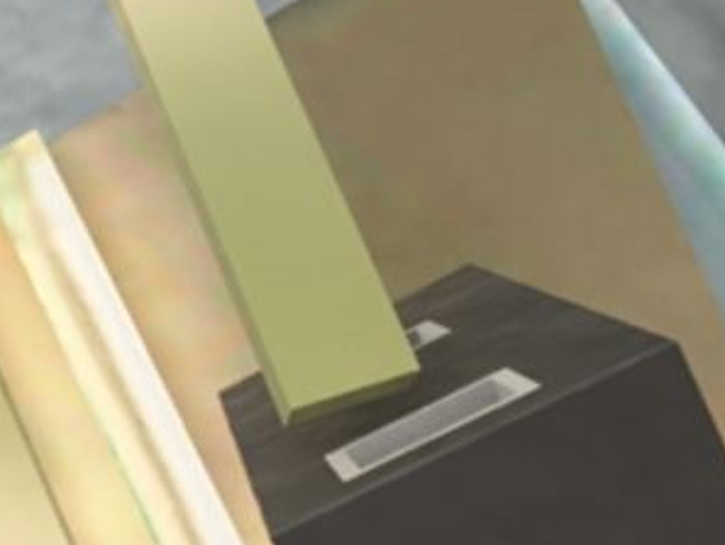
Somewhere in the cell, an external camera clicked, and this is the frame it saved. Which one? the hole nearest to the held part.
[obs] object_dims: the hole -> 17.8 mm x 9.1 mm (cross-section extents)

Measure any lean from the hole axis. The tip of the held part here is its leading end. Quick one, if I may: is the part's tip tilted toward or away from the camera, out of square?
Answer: Toward

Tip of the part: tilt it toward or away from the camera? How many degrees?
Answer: Away, 26.5°

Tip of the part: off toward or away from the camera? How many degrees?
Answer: Toward, 26.5°

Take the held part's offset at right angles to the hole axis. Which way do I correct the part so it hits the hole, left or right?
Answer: right

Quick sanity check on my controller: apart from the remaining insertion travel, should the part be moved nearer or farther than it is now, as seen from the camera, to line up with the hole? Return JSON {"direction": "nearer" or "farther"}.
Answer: {"direction": "nearer"}

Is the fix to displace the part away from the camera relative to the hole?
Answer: No

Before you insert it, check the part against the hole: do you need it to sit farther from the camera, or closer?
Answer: Closer
